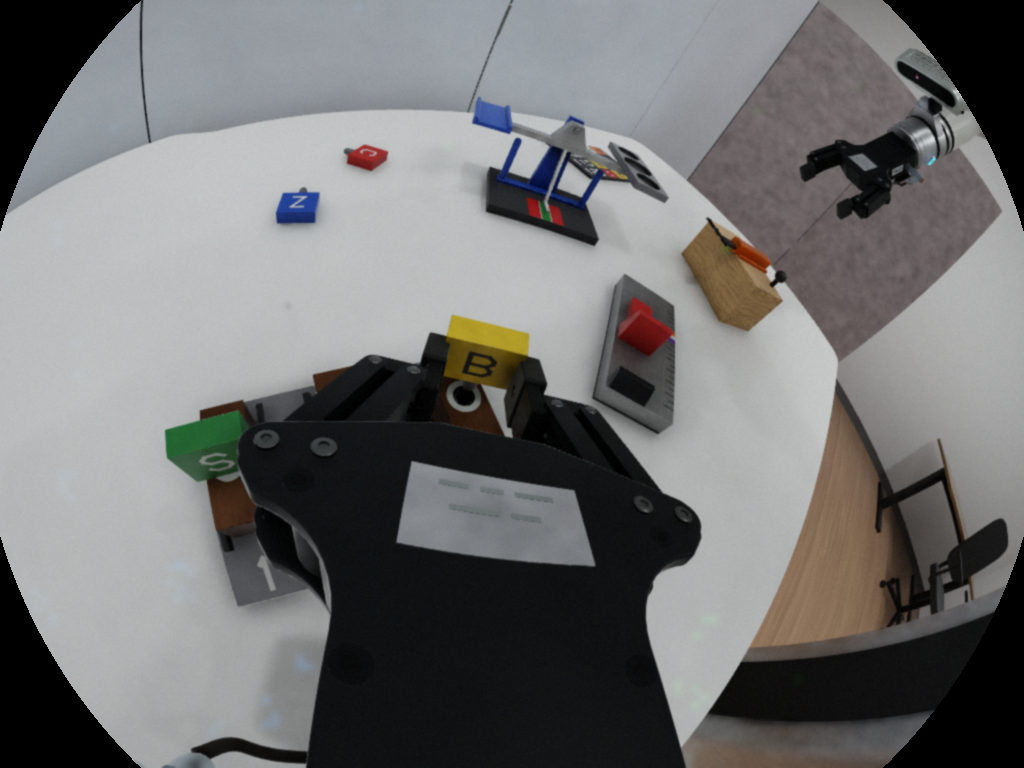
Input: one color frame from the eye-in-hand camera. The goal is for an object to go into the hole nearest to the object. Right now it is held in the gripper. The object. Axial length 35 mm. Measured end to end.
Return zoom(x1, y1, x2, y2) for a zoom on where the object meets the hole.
zoom(420, 310, 520, 410)
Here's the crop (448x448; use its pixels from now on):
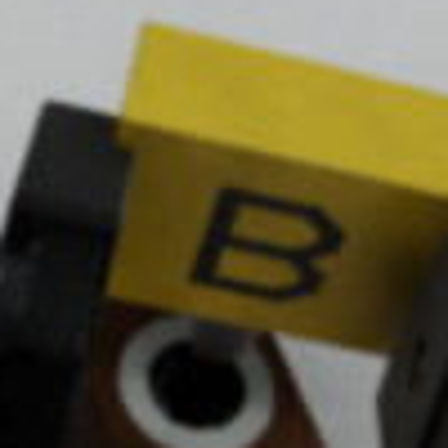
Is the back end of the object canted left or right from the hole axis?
Left
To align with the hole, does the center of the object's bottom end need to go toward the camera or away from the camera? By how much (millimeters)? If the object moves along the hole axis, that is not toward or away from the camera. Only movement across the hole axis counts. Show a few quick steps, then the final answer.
Lower end at (217, 341), hole at (197, 385)
Gap along the axis ≈ 2.1 mm
Pushed straight in, it lands at (211, 353)
Its miss has a component of 34.2 px away from the camera
Scale that way ≈ 9.54 px/mm
Offset = 34.2 / 9.54 = 3.6 mm
Final answer: Toward, 3.6 mm
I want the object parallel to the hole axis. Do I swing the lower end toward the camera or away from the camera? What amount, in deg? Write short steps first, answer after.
Lower end at (217, 341)
30 mm back along its center line: (296, 149)
If it were straight, that would be at (325, 138)
The difference has a component of 22.2 px toward the camera
At about 10.29 px/mm, that's 22.2 / 10.29 = 2.2 mm
Its back end leans asin(2.2 / 30) = 4° that way, so its lower end points away from the camera
Final answer: Toward, 4°
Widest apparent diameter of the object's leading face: 59 px
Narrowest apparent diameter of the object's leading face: 51 px
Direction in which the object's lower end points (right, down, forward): [-0.29, 0.47, 0.83]
